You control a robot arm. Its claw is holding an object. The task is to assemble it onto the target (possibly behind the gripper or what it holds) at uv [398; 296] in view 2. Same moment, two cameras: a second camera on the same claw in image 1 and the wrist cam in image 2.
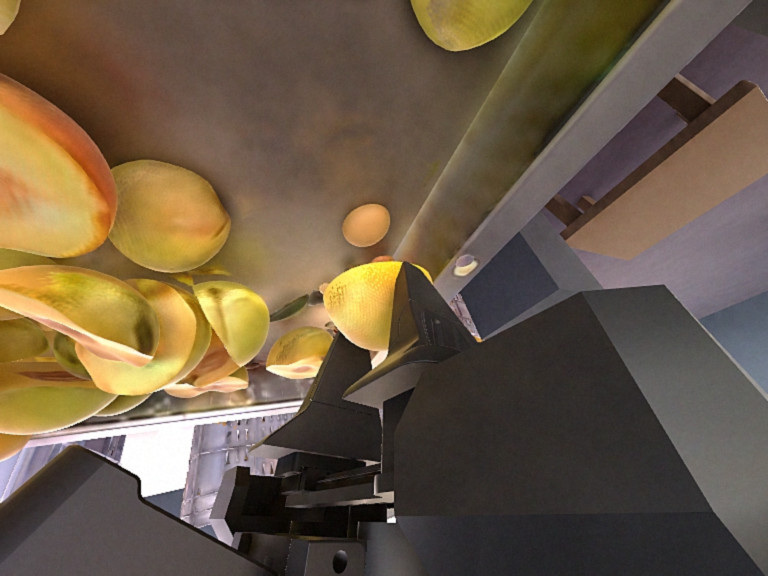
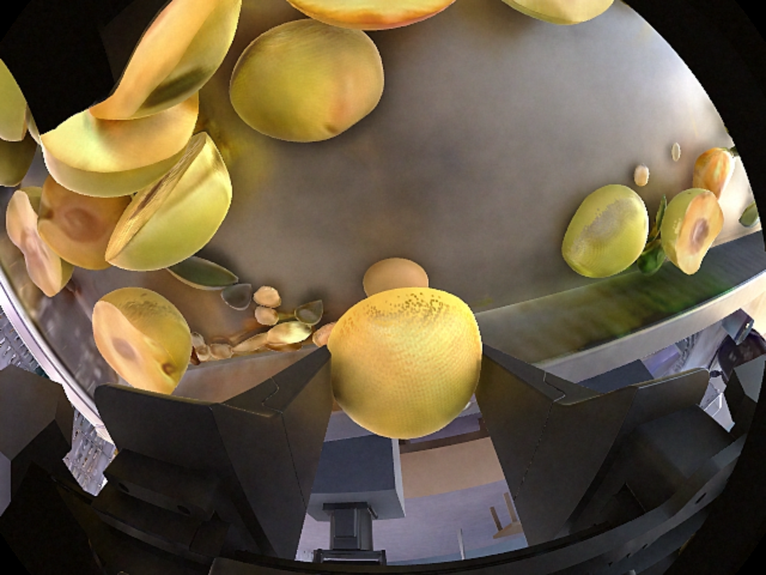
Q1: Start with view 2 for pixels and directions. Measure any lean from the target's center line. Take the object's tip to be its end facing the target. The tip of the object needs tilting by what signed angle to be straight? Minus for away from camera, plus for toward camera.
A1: -3°

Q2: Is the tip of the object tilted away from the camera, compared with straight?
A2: No

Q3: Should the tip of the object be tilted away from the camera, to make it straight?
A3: Yes

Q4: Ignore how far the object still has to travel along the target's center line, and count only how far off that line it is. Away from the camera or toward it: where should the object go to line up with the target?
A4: Away from it

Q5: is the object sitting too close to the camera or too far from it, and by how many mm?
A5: too close to the camera, 2.4 mm

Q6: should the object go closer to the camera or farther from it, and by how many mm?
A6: farther from the camera, 2.4 mm

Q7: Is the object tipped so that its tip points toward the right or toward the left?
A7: Its tip points toward the right.

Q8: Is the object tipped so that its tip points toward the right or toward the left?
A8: Its tip points toward the right.
